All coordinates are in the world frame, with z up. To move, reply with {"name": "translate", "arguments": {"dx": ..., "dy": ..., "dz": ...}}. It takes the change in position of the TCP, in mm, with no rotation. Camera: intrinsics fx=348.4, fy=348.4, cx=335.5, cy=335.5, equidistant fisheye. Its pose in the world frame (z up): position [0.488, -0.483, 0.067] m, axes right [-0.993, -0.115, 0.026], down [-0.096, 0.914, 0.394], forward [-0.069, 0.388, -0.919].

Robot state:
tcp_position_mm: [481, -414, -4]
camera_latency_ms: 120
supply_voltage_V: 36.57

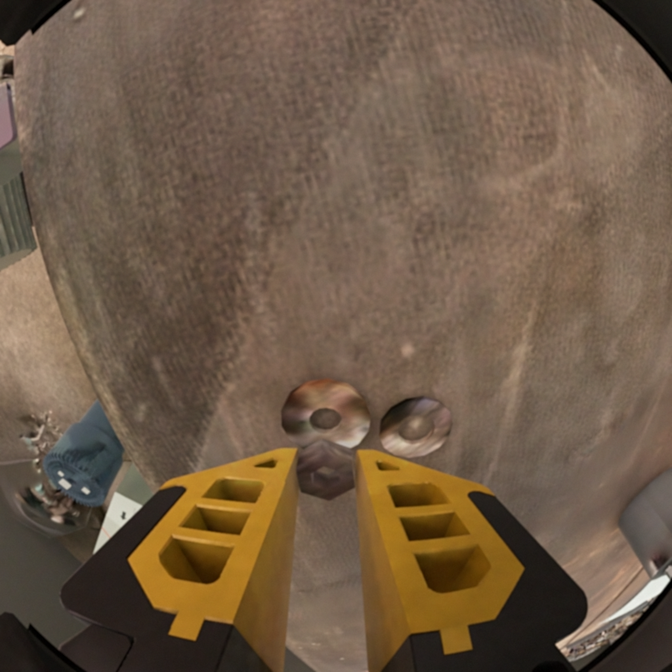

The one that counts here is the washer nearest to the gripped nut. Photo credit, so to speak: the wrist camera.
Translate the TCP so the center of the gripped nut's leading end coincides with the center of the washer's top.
{"name": "translate", "arguments": {"dx": 0, "dy": 0, "dz": -20}}
